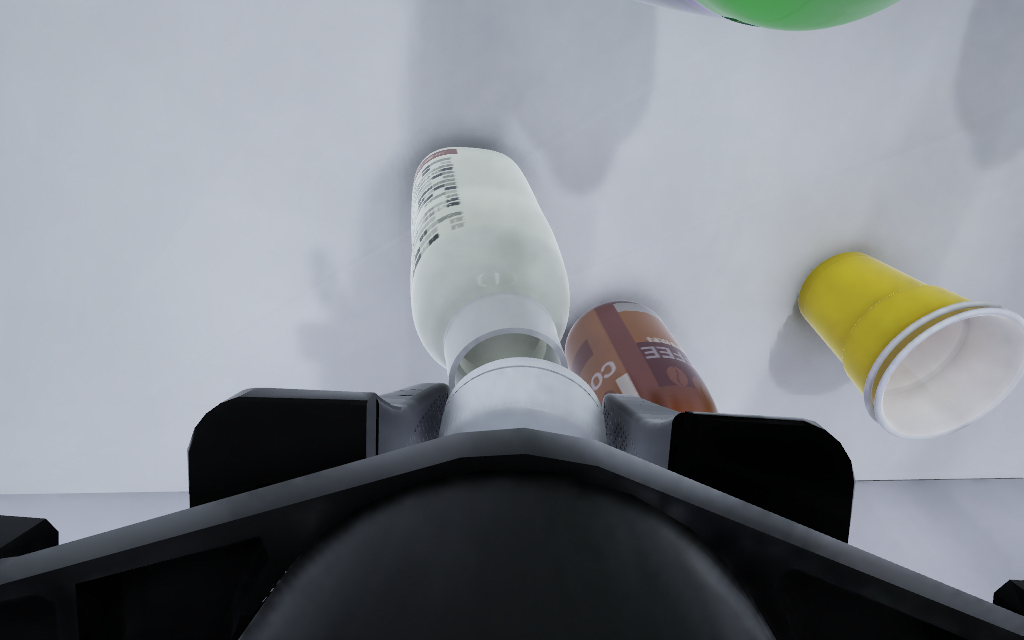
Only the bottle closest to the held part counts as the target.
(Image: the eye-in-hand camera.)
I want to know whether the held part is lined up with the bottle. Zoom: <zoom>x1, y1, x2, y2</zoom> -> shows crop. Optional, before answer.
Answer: <zoom>410, 300, 670, 560</zoom>
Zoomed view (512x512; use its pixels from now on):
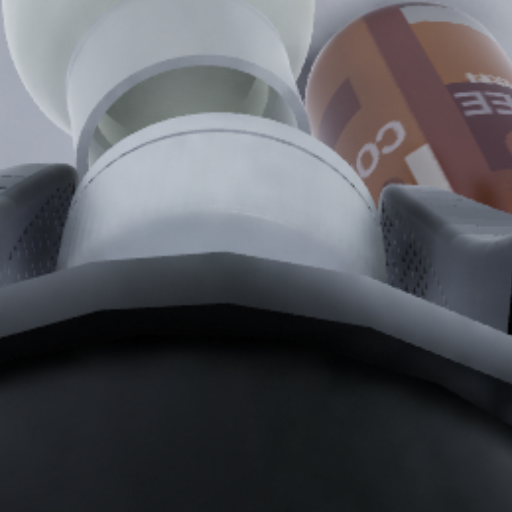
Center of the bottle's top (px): (195,155)
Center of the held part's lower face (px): (223,248)
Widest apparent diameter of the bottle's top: 238 px
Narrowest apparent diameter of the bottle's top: 189 px
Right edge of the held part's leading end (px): (381,228)
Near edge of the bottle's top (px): (171,57)
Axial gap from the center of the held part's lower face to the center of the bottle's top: 22.7 mm
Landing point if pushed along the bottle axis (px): (197,139)
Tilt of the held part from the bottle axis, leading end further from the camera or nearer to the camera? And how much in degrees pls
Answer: Further, 6°
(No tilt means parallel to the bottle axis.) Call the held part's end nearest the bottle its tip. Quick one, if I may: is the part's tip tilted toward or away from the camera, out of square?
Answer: Away
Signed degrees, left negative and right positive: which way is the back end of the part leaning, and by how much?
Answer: -11°
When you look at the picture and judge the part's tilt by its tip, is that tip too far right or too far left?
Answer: The tip is too far right.
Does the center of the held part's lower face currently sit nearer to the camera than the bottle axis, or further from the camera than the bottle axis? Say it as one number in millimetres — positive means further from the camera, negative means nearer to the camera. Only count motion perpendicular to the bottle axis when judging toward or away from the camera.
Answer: -2.6
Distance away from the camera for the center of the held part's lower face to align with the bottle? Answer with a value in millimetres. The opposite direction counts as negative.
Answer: 2.6
